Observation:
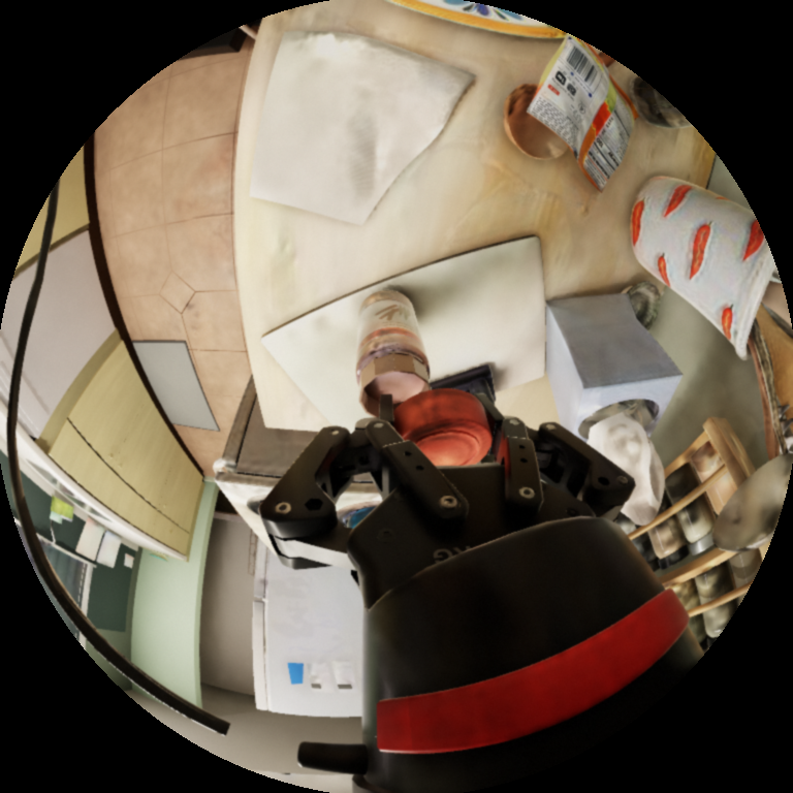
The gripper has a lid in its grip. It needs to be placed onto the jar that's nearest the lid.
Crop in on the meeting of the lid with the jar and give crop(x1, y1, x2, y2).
crop(310, 290, 550, 530)
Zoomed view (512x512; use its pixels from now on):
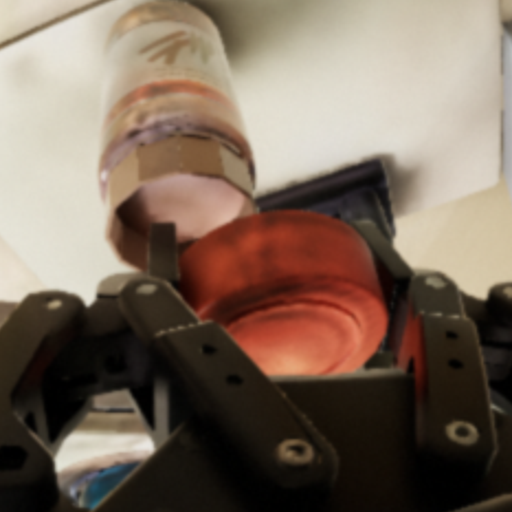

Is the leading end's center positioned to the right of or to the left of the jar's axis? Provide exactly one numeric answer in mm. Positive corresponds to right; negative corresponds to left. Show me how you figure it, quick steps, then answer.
Leading end at [271, 285], jar at [183, 230]
Gap along the axis ≈ 30.8 mm
Pushed straight on, it lands at [252, 205]
Its miss has a component of 73.0 px right
Scale that way ≈ 3.29 px/mm
Offset = 73.0 / 3.29 = 22.2 mm
Answer: 22.2

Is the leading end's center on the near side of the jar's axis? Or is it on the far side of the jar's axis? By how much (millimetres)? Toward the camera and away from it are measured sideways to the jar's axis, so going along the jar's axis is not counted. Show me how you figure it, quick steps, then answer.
Leading end at [271, 285], jar at [183, 230]
Gap along the axis ≈ 30.8 mm
Pushed straight on, it lands at [252, 205]
Its miss has a component of 13.4 px to the near side
Scale that way ≈ 2.3 px/mm
Offset = 13.4 / 2.3 = 5.8 mm
Answer: 5.8 mm to the near side

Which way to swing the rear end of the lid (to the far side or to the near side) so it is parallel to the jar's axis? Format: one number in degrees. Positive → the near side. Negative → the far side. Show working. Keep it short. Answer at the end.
Leading end at [271, 285]
20 mm back along its center line: [283, 348]
If it were straight, that would be at [285, 349]
The difference has a component of 1.1 px to the near side
At about 2.09 px/mm, that's 1.1 / 2.09 = 0.5 mm
Its rear end leans asin(0.5 / 20) = 1° that way, so its leading end points to the far side
Answer: -1

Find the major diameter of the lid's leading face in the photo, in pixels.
207

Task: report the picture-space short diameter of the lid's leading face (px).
131

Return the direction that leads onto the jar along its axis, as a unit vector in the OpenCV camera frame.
[-0.09, -0.72, 0.69]

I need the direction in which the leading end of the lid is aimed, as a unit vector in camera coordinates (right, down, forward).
[-0.05, -0.70, 0.71]
